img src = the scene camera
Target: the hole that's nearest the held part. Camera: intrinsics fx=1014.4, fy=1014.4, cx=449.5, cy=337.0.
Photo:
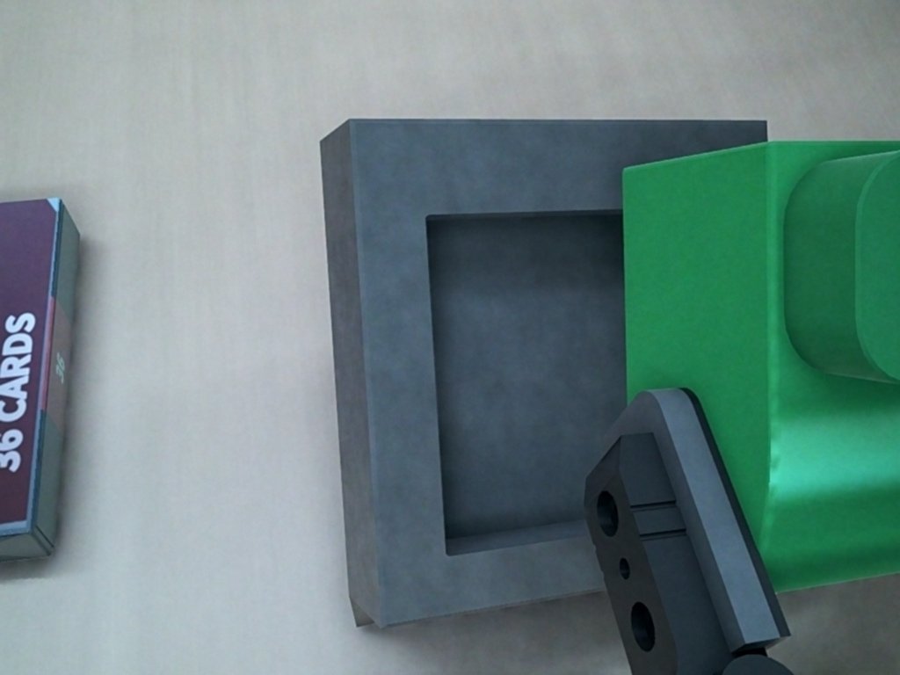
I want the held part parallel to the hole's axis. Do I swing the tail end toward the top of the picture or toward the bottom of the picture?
Up
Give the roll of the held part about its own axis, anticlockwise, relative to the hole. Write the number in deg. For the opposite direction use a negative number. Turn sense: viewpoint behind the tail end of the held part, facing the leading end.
-0.3
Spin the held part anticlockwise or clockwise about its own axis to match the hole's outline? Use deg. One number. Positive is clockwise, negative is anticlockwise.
-0.3
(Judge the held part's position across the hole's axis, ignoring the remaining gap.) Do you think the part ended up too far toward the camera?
No
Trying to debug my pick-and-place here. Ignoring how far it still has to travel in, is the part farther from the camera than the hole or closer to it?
Farther
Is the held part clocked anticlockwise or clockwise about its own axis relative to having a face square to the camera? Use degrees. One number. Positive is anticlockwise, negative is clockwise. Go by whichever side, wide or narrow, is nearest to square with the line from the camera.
+10.2
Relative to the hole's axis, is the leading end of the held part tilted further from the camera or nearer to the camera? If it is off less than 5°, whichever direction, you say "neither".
neither
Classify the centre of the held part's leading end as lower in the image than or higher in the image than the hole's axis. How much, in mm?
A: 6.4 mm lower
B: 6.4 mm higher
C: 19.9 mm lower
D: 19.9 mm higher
B
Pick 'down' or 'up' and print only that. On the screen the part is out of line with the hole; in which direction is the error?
up
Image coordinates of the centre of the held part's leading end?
(789, 352)
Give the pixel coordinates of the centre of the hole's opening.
(588, 373)
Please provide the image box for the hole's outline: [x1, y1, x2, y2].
[425, 206, 732, 556]
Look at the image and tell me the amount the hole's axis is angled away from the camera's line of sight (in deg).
27.8°
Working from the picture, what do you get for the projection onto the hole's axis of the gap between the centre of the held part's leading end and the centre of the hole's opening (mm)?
36.1 mm
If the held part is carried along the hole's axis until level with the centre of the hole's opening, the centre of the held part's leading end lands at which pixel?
(672, 347)
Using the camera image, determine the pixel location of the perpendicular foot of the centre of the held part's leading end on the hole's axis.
(692, 383)
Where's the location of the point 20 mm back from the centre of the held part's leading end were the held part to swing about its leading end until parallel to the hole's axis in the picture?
(875, 355)
